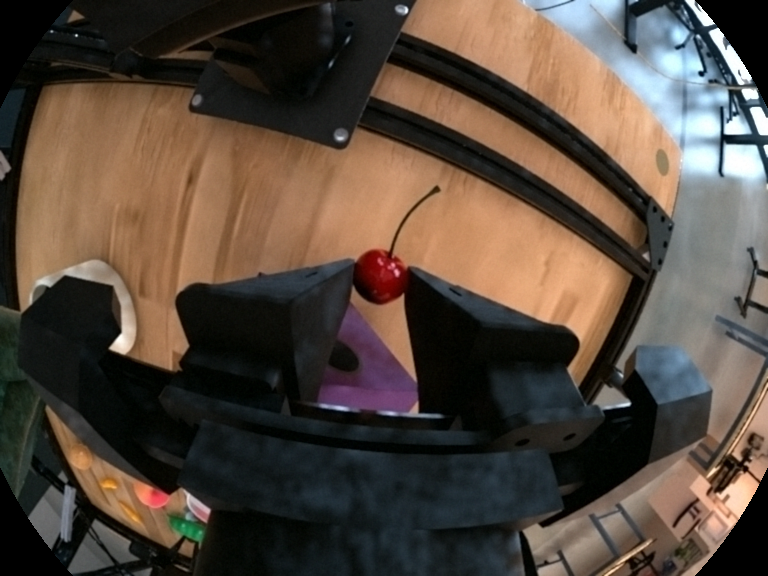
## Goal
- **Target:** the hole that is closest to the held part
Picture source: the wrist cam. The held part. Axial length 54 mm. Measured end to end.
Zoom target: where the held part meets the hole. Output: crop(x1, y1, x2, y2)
crop(200, 140, 480, 420)
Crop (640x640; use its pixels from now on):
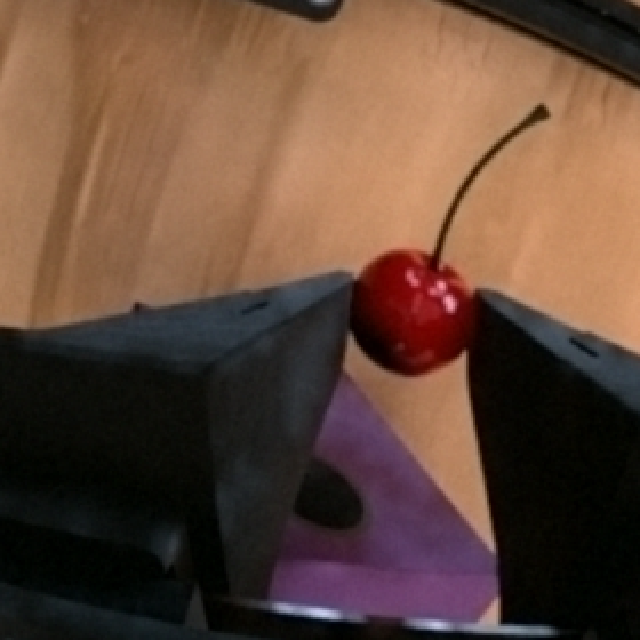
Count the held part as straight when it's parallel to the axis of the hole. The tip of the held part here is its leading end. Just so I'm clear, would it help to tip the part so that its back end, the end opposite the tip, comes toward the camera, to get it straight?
No
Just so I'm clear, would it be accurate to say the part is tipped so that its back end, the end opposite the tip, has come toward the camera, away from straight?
Yes
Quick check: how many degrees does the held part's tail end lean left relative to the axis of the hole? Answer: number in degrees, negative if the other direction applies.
0.8
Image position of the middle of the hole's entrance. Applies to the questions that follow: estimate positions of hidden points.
[312, 486]
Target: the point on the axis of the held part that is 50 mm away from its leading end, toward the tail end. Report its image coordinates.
[521, 117]
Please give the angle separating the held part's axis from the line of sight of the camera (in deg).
66.5 degrees
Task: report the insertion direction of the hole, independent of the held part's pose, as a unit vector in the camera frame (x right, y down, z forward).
[-0.50, 0.84, 0.20]
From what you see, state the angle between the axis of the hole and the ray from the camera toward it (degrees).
62.7 degrees
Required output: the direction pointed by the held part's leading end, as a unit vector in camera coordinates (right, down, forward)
[-0.47, 0.81, 0.35]
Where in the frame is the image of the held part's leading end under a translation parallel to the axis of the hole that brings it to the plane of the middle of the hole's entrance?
[309, 491]
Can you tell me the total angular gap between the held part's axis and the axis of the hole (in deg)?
8.9 degrees
